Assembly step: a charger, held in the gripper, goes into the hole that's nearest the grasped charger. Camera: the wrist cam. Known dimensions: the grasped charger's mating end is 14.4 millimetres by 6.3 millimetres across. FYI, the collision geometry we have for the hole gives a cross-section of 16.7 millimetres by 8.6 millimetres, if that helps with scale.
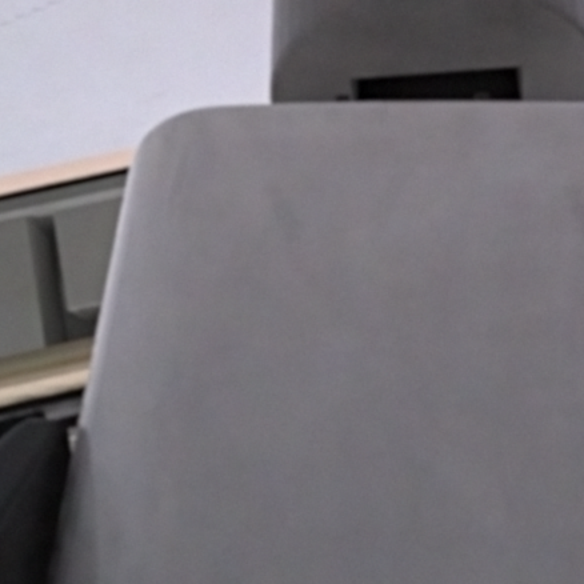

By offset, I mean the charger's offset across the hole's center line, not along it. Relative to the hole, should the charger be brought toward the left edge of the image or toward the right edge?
It should be brought toward the right edge.
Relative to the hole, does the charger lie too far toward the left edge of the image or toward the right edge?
It lies too far toward the left edge.
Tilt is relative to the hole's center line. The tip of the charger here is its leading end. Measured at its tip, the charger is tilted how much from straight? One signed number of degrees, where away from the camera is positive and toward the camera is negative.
+13°
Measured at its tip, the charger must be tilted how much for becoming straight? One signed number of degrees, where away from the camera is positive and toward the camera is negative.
-13°
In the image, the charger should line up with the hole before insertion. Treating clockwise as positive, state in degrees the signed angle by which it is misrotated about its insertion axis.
+5°
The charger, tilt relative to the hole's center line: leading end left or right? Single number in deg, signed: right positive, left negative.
1
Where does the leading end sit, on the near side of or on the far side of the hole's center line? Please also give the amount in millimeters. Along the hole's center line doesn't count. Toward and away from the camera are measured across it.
3.3 mm to the near side
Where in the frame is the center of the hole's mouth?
[438, 99]
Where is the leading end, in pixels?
[412, 106]
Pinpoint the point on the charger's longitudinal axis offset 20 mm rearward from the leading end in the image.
[416, 255]
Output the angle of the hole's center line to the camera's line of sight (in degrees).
52
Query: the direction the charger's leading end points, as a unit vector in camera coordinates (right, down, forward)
[-0.01, -0.55, 0.84]
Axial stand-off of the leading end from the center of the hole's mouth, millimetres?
3.3 mm
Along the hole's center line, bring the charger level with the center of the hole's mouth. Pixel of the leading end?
[410, 79]
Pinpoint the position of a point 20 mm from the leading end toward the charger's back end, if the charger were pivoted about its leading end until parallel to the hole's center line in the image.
[421, 289]
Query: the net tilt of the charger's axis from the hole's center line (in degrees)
13
